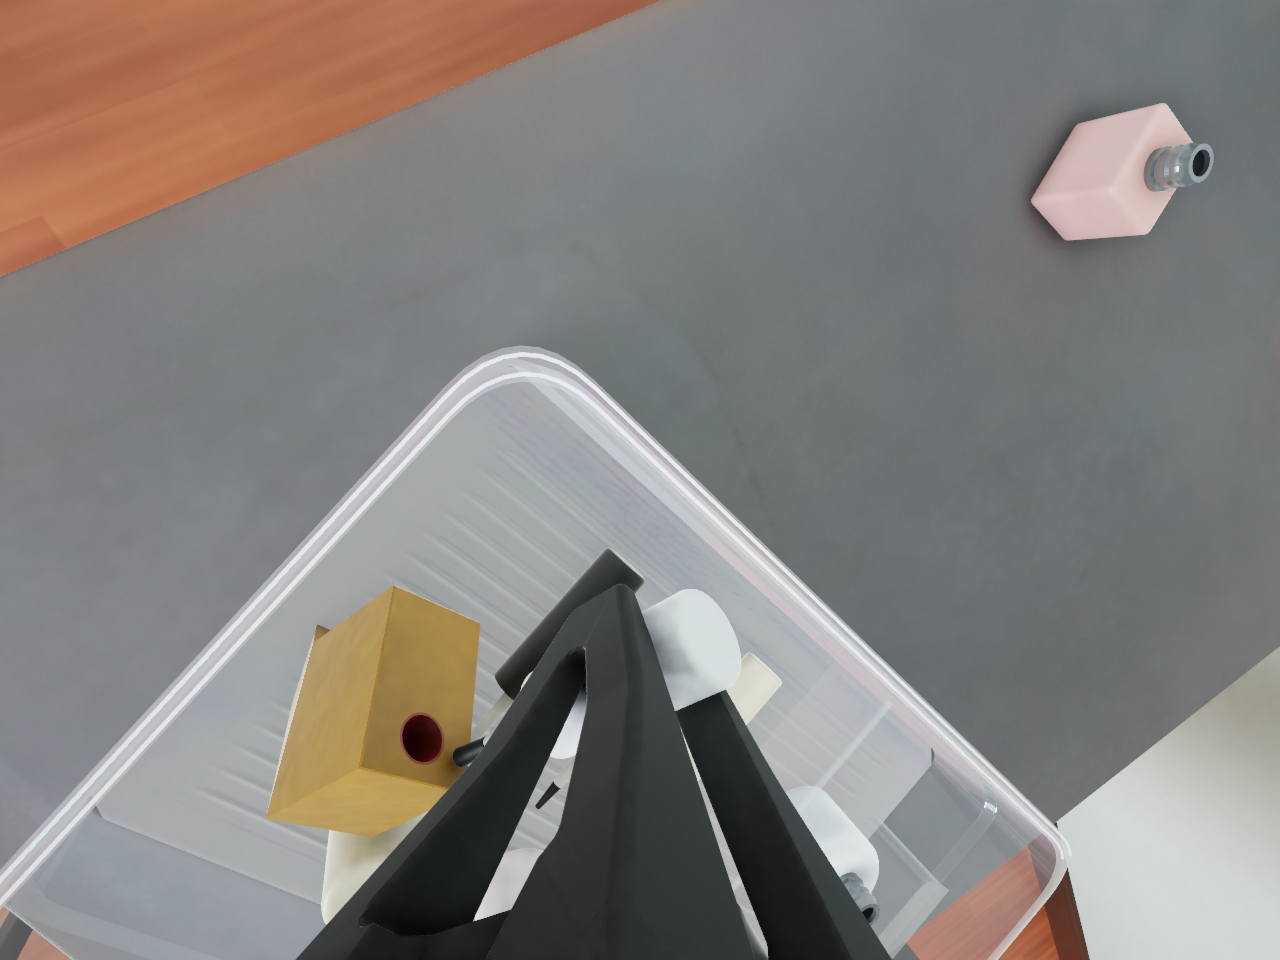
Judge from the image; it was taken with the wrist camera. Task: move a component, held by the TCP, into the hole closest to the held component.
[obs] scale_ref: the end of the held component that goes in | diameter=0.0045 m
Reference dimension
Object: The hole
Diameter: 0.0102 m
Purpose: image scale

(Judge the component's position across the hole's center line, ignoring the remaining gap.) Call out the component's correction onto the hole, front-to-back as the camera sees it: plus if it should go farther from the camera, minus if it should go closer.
-6.1 mm

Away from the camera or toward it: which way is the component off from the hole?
away

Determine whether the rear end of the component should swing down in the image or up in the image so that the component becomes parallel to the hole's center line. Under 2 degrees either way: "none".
none

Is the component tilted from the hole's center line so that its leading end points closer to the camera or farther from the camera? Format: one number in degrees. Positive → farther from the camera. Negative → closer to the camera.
1.6

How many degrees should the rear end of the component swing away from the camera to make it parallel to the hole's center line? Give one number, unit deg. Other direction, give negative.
1.6

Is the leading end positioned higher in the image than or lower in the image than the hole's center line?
lower

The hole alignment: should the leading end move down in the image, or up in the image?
up
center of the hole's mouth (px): (422, 738)
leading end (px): (460, 757)
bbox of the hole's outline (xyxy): [402, 715, 441, 762]
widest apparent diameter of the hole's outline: 48 px
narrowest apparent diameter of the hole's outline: 39 px
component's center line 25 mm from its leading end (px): (534, 721)
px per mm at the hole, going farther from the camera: 3.8
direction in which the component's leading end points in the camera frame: [-0.74, 0.49, 0.46]
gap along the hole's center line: 1.8 mm
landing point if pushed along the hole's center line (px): (455, 759)
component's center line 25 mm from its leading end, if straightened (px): (536, 719)
